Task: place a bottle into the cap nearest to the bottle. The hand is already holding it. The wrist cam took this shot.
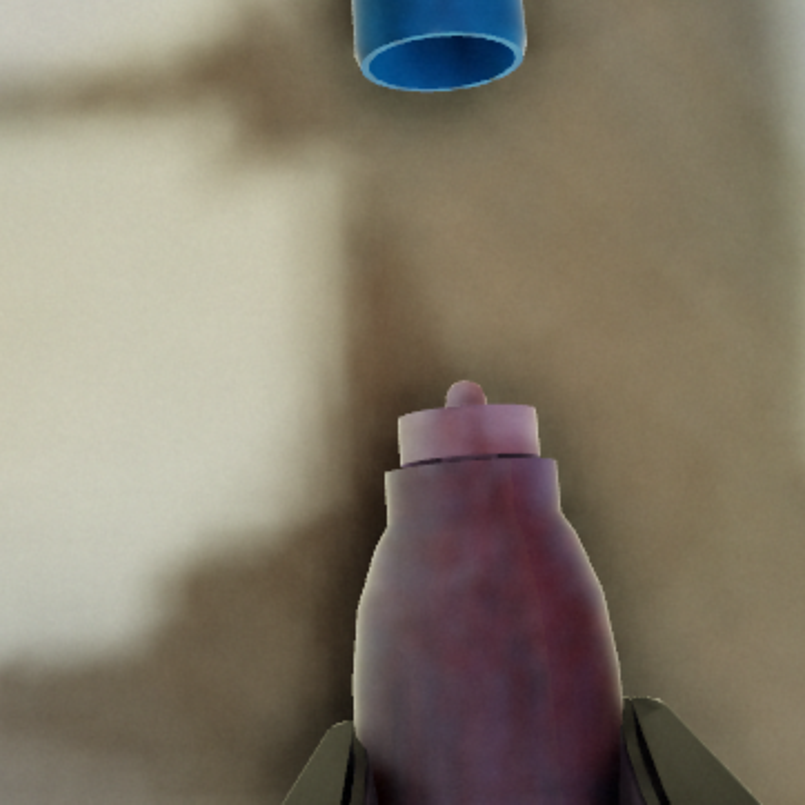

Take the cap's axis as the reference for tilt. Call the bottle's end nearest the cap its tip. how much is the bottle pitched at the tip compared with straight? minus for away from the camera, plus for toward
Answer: -5.6°
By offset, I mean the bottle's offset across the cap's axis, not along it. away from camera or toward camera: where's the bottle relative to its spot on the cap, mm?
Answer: away from camera, 1.7 mm
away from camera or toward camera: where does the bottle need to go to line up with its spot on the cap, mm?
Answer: toward camera, 1.7 mm
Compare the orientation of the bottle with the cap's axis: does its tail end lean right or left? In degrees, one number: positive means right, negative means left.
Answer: -0.4
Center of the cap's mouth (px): (442, 64)
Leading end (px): (464, 380)
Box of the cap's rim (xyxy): [369, 35, 514, 88]
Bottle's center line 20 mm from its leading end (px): (480, 605)
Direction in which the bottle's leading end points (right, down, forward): [-0.07, -0.96, 0.26]
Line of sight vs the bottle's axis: 80.9 degrees
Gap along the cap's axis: 30.2 mm
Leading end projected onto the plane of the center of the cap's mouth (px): (439, 70)
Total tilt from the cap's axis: 5.6 degrees
